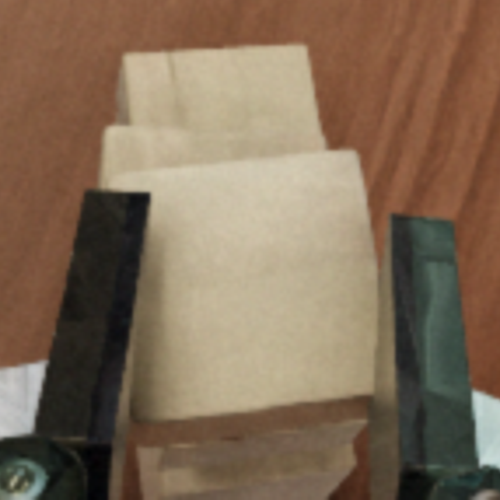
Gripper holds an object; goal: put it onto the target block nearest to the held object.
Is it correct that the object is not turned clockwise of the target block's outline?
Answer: Yes
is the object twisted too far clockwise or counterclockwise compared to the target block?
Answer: counterclockwise
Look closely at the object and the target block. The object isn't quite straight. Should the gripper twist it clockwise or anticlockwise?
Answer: clockwise
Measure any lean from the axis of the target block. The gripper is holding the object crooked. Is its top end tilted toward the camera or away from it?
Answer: toward
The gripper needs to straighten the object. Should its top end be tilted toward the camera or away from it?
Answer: away
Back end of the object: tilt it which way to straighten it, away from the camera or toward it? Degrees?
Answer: Away from the camera, 3°
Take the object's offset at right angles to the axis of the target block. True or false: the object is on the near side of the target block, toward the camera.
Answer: True
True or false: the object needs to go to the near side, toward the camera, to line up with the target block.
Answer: False
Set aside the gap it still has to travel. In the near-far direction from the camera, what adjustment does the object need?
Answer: Move it farther from the camera.
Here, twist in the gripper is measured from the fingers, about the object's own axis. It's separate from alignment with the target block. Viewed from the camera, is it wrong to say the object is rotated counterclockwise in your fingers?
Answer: No
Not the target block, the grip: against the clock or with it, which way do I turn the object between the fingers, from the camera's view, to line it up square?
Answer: with
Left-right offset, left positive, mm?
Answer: -6 mm
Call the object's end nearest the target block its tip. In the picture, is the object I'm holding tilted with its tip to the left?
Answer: No
